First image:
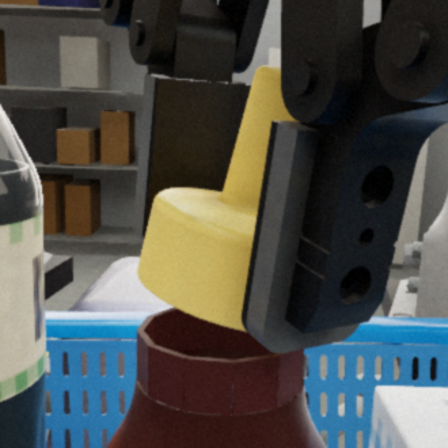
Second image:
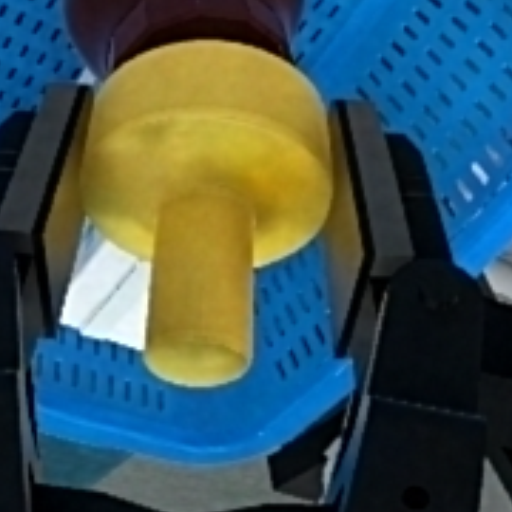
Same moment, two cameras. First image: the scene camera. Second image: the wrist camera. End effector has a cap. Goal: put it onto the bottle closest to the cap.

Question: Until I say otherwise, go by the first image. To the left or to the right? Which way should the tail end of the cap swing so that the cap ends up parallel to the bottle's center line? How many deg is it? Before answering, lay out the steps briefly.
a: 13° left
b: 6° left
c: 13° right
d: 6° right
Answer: Leading end at (234, 293)
30 mm back along its center line: (274, 150)
If it were straight, that would be at (240, 144)
The difference has a component of 34.1 px to the right
At about 5.17 px/mm, that's 34.1 / 5.17 = 6.6 mm
Its tail end leans asin(6.6 / 30) = 13° that way, so its leading end points to the left
Final answer: a
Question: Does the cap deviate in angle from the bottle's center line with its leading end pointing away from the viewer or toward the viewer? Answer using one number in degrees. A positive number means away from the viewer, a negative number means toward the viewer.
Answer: 1
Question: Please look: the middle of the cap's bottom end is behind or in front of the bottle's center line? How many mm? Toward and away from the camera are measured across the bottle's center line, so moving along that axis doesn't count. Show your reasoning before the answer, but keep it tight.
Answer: The first image: leading end at (234, 293), bottle at (222, 329)
The second image: leading end at (208, 130), bottle at (204, 94)
Let g be the gap along the axis, d the offset away from the first image's camera, and s the offset to the right in the first image
s ≈ 2.2 mm
In the first image it looks 7.4 mm out along the axis: 0.94 g + 0.34 d = 7.4
In the second image it looks -0.6 mm across the axis (right is positive): 0.71 d - 0.7 s = -0.6
Solving: g = 7.4 mm, d = 1.3 mm
Final answer: Behind, 1.3 mm
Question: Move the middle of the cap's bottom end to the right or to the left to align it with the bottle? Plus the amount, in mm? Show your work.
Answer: Leading end at (234, 293), bottle at (222, 329)
Gap along the axis ≈ 7.4 mm
Pushed straight on, it lands at (233, 327)
Its miss has a component of 10.6 px to the right
Scale that way ≈ 4.85 px/mm
Offset = 10.6 / 4.85 = 2.2 mm
Final answer: Left, 2.2 mm
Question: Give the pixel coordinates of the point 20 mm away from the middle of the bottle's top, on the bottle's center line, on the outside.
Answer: (225, 233)
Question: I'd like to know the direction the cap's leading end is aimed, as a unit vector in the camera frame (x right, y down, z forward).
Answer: [-0.26, 0.93, 0.25]
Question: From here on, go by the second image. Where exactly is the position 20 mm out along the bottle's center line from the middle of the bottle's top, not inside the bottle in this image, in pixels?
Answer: (219, 165)
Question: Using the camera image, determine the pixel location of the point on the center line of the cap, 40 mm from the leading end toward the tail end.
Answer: (198, 337)
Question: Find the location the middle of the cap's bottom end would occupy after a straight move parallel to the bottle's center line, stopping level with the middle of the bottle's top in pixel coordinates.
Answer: (203, 106)
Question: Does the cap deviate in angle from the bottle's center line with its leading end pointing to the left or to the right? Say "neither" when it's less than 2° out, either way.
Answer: Right
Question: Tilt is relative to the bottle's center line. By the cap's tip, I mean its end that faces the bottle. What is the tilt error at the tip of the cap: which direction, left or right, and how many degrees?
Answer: Right, 10°
